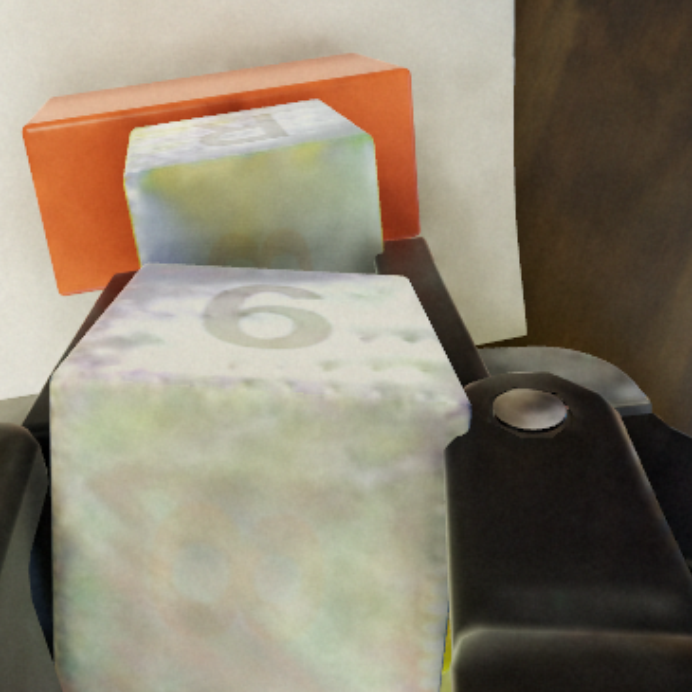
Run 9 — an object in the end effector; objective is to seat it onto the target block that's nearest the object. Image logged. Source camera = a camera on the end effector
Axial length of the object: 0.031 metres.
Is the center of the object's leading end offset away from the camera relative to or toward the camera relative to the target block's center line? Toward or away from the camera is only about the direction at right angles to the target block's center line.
away

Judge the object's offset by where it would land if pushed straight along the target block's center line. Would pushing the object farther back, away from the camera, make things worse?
Yes

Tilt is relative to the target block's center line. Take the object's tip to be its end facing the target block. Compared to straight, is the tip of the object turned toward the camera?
No

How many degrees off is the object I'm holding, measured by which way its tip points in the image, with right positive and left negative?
10°

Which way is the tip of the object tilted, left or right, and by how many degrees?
Right, 10 degrees

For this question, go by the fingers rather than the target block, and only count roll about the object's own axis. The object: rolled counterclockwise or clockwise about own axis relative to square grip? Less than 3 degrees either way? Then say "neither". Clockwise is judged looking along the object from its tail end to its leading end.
clockwise

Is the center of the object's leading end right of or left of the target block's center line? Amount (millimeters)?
5 mm left

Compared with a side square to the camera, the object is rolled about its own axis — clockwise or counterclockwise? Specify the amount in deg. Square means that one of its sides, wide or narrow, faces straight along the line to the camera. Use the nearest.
3 degrees counterclockwise

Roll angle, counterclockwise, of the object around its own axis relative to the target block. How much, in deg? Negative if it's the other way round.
-11

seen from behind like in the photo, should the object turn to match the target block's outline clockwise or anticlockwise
anticlockwise

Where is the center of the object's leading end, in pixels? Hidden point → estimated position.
(267, 391)

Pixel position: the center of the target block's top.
(267, 272)

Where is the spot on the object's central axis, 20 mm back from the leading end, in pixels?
(256, 494)

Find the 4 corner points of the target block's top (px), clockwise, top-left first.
(120, 175), (376, 132), (395, 357), (165, 402)

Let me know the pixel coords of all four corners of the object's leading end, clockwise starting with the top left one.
(141, 257), (410, 274), (388, 519), (138, 496)

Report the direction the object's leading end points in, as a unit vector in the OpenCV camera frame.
[0.09, -0.20, 0.98]

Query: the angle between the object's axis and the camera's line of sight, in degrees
26

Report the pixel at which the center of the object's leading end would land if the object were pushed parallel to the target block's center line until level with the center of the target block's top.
(258, 358)
